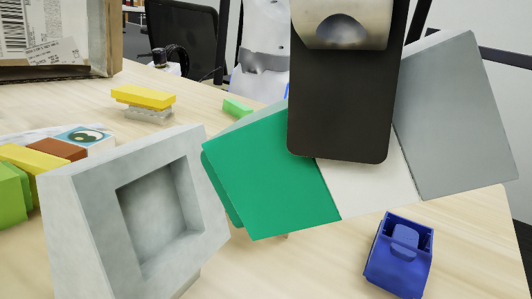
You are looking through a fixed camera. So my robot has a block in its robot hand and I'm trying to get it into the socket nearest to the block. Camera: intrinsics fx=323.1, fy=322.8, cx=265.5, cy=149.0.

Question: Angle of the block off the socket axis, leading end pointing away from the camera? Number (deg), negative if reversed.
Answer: 0
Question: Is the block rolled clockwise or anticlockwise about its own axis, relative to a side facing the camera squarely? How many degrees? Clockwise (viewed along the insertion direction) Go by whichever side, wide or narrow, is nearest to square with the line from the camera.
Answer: 15 deg anticlockwise
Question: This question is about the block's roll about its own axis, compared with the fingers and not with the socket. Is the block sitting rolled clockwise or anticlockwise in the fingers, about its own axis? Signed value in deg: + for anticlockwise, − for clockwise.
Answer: 1
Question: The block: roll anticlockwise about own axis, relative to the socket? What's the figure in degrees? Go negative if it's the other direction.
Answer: 3
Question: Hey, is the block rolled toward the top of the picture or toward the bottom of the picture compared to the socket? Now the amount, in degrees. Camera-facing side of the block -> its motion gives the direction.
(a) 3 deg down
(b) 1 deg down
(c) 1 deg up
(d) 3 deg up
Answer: a
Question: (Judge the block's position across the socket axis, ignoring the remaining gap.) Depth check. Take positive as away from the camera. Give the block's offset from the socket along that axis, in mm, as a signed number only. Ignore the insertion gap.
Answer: -4
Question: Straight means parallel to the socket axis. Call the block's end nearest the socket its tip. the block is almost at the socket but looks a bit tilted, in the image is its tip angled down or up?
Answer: its tip is angled down.
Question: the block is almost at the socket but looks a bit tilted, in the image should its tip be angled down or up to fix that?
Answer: its tip should be angled up.
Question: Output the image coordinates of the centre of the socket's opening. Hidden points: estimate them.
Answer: (167, 213)
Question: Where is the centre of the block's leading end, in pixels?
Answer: (235, 176)
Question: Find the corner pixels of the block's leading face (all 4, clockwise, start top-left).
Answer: (195, 154), (234, 128), (265, 193), (236, 233)
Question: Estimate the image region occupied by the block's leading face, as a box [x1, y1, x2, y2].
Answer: [195, 128, 265, 233]
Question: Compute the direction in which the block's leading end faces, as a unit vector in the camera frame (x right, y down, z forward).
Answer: [-0.85, 0.31, 0.42]
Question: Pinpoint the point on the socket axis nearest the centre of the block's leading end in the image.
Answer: (239, 217)
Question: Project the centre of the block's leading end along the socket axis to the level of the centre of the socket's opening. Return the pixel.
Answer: (162, 177)
